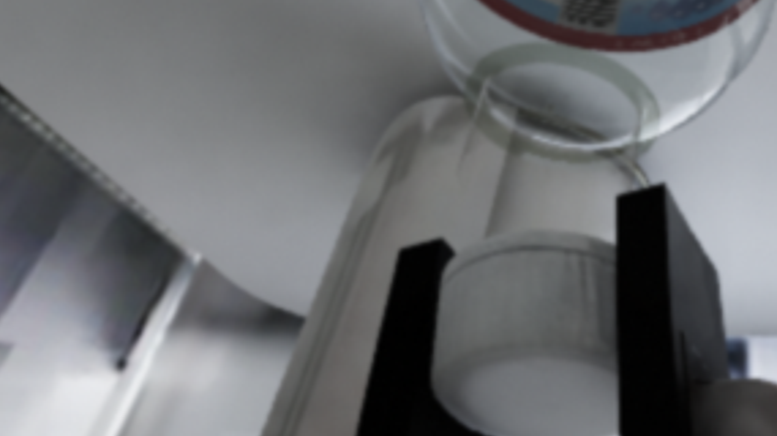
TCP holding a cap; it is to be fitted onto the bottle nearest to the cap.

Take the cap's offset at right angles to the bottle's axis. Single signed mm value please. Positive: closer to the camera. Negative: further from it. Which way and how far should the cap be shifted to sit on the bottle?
5
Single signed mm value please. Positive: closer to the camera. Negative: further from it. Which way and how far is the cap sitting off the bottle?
-5
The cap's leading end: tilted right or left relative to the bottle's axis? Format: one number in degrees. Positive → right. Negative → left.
-8
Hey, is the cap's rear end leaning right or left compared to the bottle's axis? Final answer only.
right
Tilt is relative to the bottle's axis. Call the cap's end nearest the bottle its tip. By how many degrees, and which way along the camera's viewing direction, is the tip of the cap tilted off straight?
6° away from the camera
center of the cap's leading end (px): x=547, y=291
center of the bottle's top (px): x=559, y=115
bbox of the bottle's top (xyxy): [463, 50, 659, 171]
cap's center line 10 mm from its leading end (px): x=544, y=363
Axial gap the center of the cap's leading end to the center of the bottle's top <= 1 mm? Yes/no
no
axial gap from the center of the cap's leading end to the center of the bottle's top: 25 mm
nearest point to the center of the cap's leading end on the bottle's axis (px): x=525, y=269
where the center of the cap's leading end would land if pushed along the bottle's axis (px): x=577, y=138
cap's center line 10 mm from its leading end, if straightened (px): x=532, y=365
